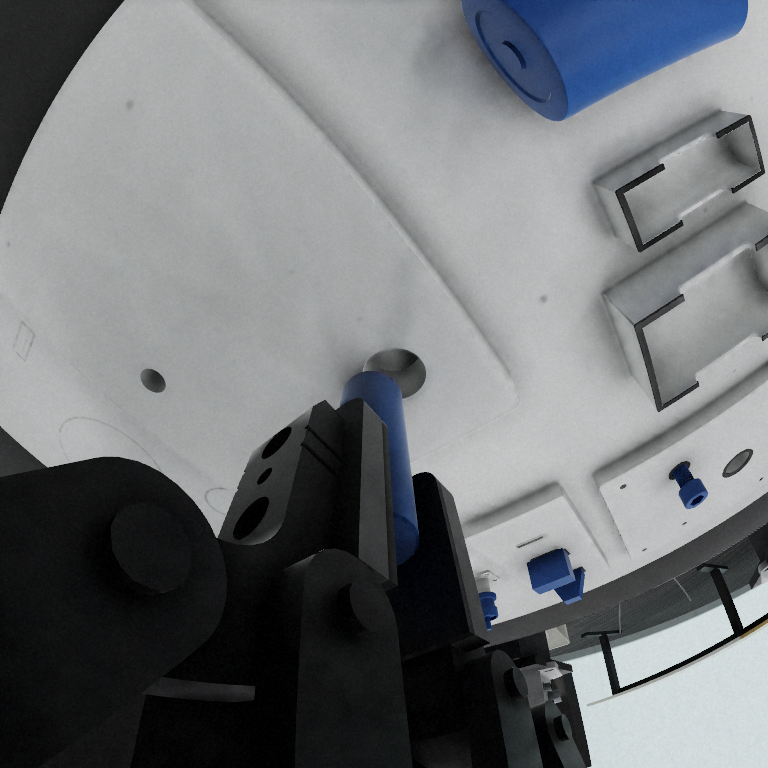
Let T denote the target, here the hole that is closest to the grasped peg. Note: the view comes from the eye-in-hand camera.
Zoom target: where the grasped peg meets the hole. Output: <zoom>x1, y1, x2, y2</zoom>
<zoom>280, 310, 440, 470</zoom>
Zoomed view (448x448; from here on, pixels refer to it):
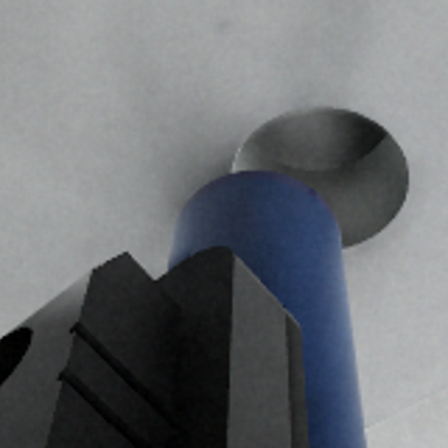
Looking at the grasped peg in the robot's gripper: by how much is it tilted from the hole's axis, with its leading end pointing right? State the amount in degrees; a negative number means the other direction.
-1.0
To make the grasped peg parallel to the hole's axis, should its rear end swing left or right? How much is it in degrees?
1.0 degrees left
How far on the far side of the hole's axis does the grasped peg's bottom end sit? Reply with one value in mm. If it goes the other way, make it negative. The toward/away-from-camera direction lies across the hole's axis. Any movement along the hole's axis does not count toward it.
3.9
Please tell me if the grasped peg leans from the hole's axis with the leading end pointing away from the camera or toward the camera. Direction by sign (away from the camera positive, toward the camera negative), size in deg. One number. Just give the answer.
10.7
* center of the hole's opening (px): [320, 183]
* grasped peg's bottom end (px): [256, 244]
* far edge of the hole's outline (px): [318, 251]
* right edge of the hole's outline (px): [408, 183]
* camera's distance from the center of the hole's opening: 10.5 cm
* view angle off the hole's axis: 36.1 degrees
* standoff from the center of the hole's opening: 4.4 mm
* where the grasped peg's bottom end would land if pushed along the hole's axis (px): [257, 215]
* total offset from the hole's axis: 7.2 mm
